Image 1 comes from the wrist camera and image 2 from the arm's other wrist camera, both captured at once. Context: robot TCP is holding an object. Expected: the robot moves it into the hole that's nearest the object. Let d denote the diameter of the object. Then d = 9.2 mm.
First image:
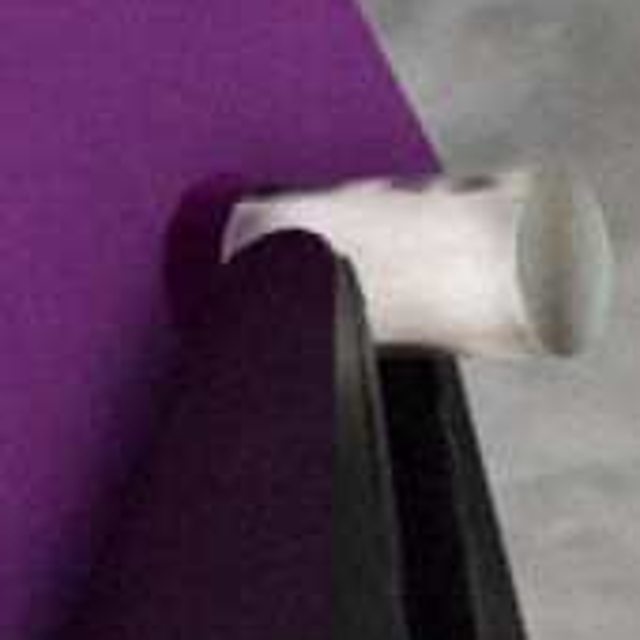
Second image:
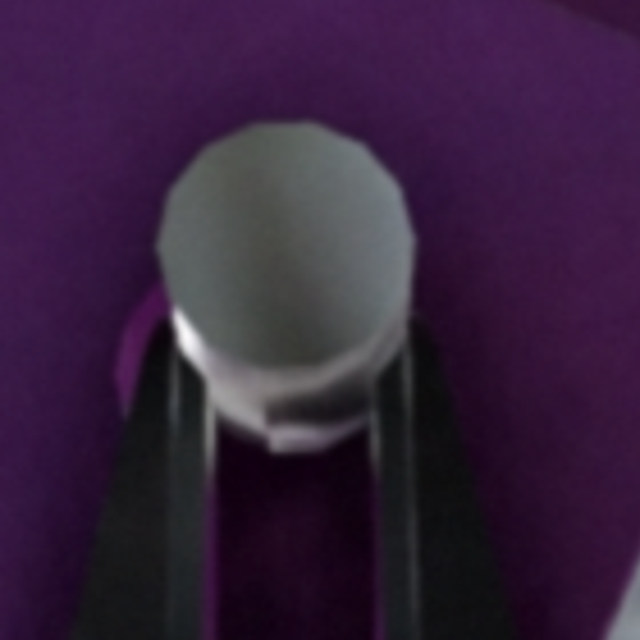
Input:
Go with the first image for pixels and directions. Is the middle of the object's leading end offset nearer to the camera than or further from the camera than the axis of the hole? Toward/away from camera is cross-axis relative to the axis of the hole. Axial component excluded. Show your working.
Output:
Leading end at (275, 267), hole at (224, 268)
Gap along the axis ≈ 1.6 mm
Pushed straight in, it lands at (252, 267)
Its miss has a component of 28.1 px further from the camera
Scale that way ≈ 11.59 px/mm
Offset = 28.1 / 11.59 = 2.4 mm
Final answer: Further
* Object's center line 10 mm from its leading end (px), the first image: (430, 265)
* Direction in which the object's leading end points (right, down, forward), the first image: [-0.74, 0.12, 0.66]
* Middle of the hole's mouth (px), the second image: (239, 371)
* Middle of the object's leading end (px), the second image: (293, 342)
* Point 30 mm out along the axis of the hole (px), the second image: (225, 201)
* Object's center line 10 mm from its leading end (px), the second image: (289, 290)
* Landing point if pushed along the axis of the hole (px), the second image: (293, 349)

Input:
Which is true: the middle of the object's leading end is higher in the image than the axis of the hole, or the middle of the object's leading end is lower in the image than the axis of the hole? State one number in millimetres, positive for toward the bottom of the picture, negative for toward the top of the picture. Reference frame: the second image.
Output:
-0.9

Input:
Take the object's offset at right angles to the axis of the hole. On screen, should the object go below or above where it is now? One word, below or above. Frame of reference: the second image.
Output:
below

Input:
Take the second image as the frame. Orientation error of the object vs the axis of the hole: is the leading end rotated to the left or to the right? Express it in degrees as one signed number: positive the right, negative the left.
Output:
1

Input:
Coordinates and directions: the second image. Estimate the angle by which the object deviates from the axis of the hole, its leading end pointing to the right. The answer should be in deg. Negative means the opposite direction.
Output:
1

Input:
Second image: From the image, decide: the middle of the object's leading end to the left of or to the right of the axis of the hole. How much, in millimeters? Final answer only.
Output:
2.2 mm right

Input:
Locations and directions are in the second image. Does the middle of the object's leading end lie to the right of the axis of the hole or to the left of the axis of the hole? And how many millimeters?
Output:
2.2 mm right
